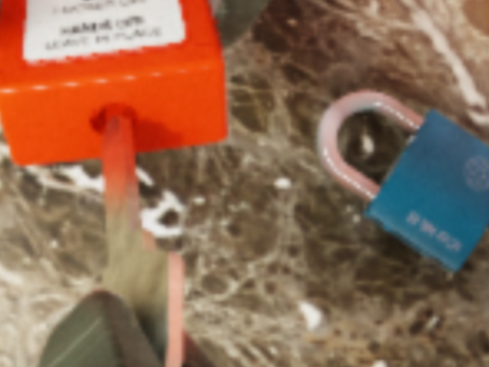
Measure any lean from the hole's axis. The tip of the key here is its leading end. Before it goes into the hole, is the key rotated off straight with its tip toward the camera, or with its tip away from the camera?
It's rotated with its tip away from the camera.
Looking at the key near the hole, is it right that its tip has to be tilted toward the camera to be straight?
Yes
